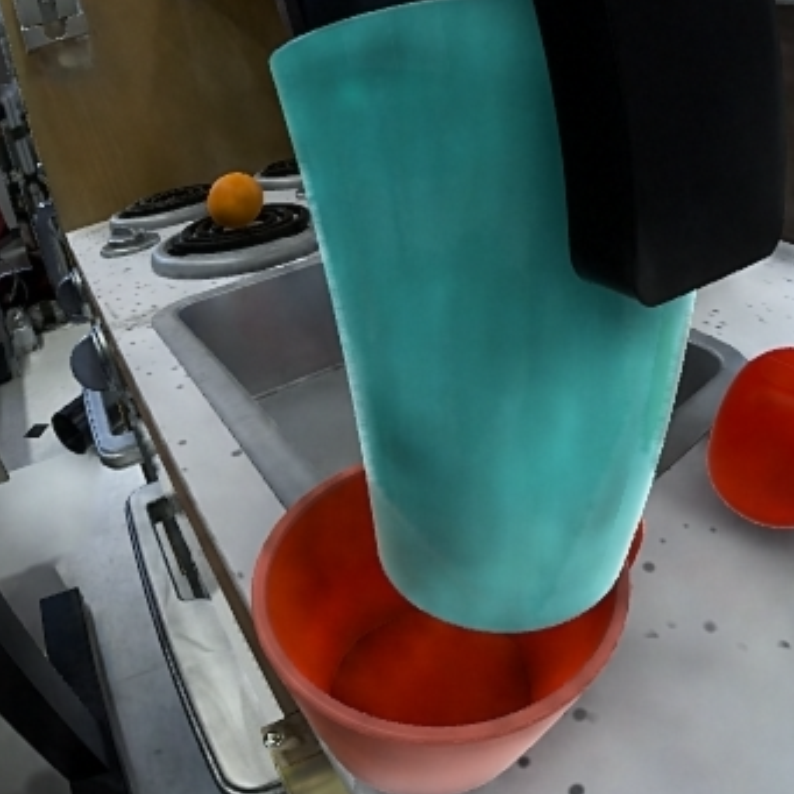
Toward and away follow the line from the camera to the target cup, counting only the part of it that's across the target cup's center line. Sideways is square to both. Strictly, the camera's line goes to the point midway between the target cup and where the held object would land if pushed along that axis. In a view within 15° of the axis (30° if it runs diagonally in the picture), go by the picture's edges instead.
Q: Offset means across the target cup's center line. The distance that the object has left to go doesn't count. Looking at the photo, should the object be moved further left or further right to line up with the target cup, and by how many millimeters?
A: Further left, 8.6 mm
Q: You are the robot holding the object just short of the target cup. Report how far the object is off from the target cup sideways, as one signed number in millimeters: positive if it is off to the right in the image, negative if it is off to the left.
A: +8.6 mm
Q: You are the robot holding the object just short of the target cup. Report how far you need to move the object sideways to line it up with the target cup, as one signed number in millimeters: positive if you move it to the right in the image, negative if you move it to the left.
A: -8.6 mm
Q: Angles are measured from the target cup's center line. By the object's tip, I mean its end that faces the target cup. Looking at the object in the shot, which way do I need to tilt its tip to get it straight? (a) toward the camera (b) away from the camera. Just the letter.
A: b
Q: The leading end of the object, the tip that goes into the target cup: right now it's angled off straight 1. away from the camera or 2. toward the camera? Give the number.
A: 2
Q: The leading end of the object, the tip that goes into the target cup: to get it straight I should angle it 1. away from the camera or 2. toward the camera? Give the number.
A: 1
